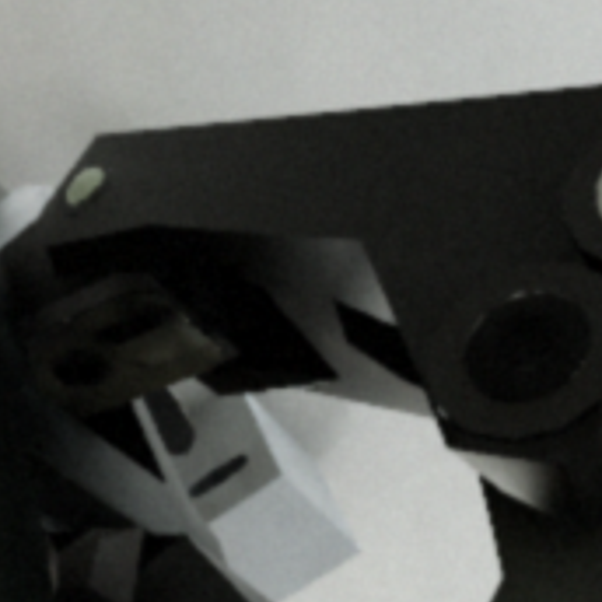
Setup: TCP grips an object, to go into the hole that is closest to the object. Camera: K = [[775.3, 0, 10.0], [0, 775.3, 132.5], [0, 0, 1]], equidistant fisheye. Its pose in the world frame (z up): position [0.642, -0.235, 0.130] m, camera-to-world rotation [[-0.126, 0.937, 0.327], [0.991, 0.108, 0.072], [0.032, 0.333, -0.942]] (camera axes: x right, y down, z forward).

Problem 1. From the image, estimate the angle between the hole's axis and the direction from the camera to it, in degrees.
46°
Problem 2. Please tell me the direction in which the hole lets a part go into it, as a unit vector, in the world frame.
[0.66, 0.75, 0.00]
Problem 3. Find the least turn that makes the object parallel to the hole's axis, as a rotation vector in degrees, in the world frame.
[-3, 3, -1]
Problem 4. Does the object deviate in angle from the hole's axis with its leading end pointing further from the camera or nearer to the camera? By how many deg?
nearer, 5°
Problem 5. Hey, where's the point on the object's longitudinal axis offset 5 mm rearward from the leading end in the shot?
[171, 435]
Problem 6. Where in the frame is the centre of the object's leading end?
[186, 449]
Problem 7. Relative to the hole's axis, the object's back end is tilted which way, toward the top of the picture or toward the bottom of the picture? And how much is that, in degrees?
up, 1°
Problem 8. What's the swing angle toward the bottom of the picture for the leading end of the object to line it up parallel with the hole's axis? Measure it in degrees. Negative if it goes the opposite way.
-1
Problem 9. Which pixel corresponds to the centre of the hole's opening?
[217, 476]
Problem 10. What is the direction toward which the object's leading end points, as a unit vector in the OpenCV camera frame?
[0.67, 0.72, 0.19]
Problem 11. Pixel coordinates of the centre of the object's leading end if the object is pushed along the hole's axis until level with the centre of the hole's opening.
[223, 481]
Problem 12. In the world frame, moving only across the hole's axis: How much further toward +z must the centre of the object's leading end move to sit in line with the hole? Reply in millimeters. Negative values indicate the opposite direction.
-2.1
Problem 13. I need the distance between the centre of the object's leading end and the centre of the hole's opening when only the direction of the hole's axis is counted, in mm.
13.6 mm
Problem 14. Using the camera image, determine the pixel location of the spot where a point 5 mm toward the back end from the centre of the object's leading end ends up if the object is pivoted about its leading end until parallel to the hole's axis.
[172, 436]
